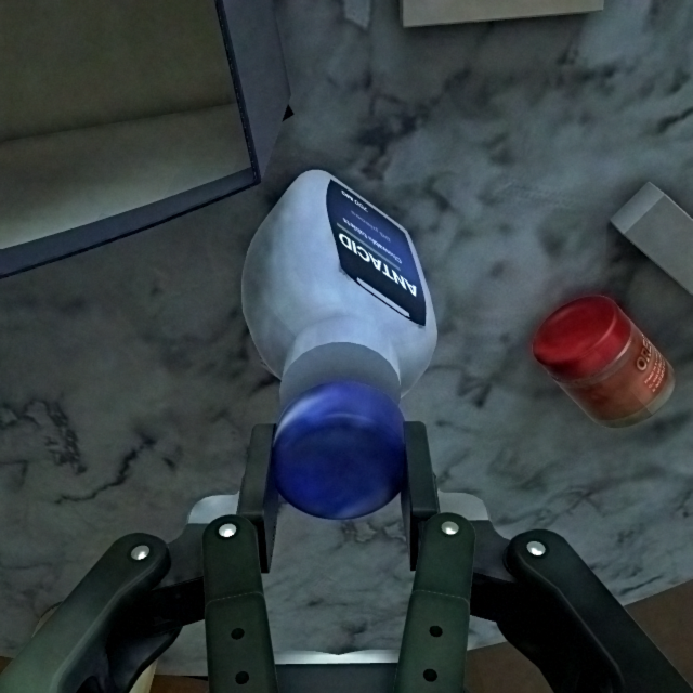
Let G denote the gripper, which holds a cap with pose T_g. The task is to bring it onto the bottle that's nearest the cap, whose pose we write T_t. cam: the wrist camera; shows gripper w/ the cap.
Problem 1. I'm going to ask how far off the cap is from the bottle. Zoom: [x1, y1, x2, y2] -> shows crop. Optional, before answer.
[180, 260, 470, 550]
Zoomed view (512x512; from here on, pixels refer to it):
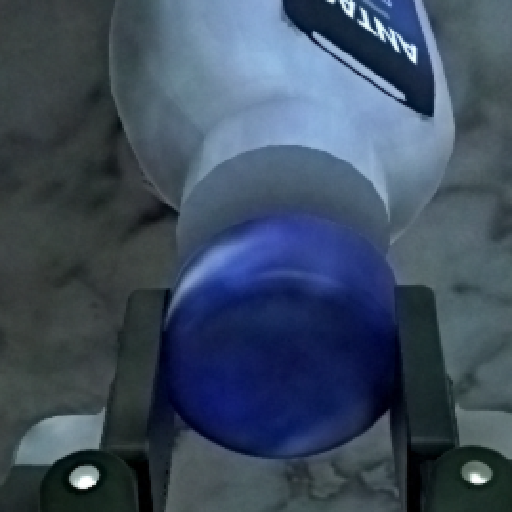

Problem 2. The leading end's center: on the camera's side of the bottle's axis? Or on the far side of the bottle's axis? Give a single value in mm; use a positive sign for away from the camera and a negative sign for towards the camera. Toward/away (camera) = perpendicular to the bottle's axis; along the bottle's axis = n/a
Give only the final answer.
+9.3

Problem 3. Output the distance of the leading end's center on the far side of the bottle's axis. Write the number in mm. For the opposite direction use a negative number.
+9.3
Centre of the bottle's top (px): (284, 240)
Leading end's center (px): (284, 309)
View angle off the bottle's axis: 34.9 deg
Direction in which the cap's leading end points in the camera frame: [-0.01, -0.52, 0.85]

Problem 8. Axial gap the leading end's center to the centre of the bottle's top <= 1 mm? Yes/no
No
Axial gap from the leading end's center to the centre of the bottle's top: 6.7 mm
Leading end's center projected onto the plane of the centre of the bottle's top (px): (284, 284)
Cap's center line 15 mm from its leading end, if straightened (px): (285, 369)
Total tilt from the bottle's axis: 0.6 deg
